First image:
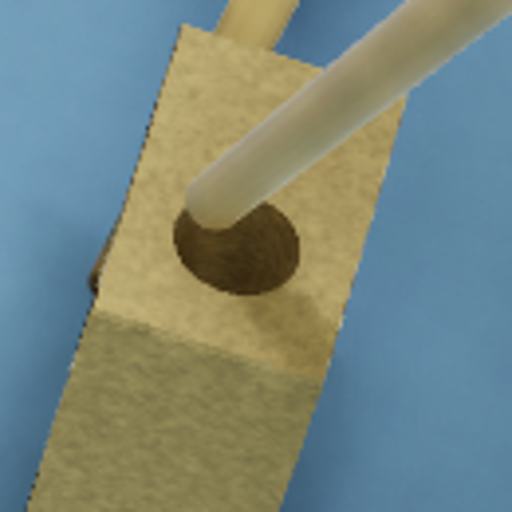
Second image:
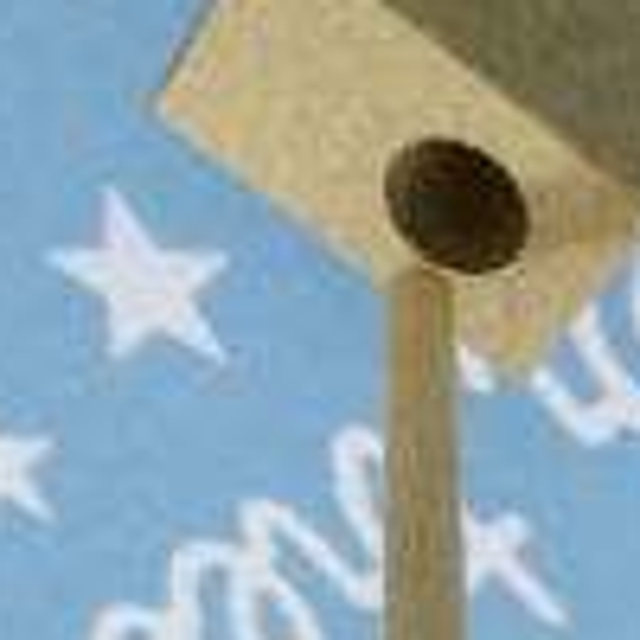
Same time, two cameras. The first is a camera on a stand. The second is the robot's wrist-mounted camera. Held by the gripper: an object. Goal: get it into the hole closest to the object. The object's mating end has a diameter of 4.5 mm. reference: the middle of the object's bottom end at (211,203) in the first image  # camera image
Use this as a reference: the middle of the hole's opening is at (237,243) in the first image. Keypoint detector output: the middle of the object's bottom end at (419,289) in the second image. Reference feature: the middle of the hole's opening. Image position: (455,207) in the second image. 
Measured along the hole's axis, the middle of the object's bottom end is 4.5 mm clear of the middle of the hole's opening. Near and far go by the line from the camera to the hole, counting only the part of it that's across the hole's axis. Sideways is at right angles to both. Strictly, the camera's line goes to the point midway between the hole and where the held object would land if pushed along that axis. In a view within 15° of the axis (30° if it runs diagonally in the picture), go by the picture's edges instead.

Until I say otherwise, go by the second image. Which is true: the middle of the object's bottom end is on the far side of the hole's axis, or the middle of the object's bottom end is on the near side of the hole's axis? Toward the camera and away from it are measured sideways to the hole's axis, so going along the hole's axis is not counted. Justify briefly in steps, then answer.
The second image: leading end at (419,289), hole at (455,207)
The first image: leading end at (211,203), hole at (237,243)
Let g be the gap along the axis, d the offset away from the second image's camera, and s the offset to the right in the second image
s ≈ 0.9 mm
In the second image it looks 5.0 mm out along the axis: 0.66 g + 0.75 d = 5.0
In the first image it looks -2.6 mm across the axis (right is positive): -1.0 d + 0.06 s = -2.6
Solving: g = 4.6 mm, d = 2.7 mm
So: Far side

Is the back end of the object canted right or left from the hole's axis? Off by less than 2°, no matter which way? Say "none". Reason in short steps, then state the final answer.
Leading end at (419,289)
20 mm back along its center line: (423,509)
If it were straight, that would be at (281,498)
The difference has a component of 123.1 px right
At about 18.4 px/mm, that's 123.1 / 18.4 = 6.7 mm
Its back end leans asin(6.7 / 20) = 20° that way, so its leading end points left
So: Right

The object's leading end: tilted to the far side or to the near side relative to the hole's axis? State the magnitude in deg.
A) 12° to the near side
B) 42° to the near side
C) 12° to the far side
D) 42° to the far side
C
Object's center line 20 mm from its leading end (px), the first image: (302,131)
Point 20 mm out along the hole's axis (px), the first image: (295,69)
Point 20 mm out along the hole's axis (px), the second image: (320,411)
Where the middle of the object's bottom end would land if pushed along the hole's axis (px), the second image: (448,245)
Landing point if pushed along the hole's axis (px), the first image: (198,241)

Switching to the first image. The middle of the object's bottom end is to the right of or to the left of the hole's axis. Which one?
Left

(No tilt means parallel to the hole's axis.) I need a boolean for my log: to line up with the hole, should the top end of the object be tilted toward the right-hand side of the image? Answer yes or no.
no

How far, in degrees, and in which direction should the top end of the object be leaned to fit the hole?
13° to the left
